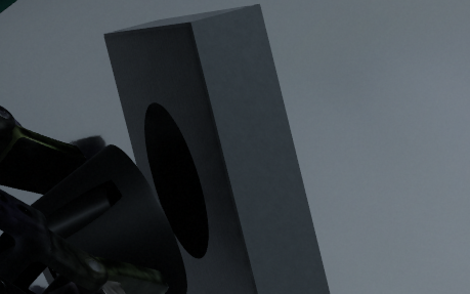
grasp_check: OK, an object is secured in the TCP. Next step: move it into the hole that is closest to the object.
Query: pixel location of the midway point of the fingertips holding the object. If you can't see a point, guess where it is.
(114, 234)
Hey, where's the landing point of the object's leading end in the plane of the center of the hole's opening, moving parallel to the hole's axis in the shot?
(198, 203)
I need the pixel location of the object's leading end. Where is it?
(143, 221)
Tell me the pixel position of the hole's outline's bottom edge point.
(199, 258)
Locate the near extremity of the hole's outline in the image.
(197, 171)
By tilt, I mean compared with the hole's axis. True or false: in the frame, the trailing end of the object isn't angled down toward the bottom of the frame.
False
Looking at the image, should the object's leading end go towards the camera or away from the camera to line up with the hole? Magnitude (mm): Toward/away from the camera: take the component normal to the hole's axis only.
away, 22 mm
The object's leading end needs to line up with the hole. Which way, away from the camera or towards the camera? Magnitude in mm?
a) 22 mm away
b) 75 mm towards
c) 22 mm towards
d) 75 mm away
a
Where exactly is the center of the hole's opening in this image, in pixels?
(174, 180)
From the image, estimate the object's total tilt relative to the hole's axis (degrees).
8 degrees
